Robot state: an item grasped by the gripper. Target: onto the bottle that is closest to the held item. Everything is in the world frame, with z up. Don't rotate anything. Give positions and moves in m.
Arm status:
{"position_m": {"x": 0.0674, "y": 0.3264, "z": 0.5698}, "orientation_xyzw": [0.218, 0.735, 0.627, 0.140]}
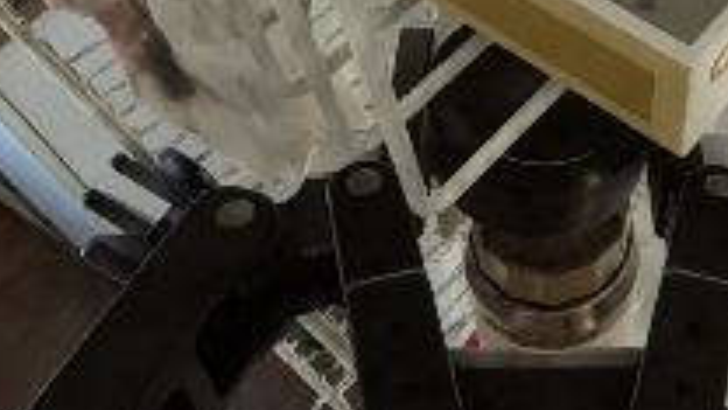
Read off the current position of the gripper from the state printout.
{"x": 0.0674, "y": 0.3264, "z": 0.5698}
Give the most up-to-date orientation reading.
[0.218, 0.735, 0.627, 0.140]
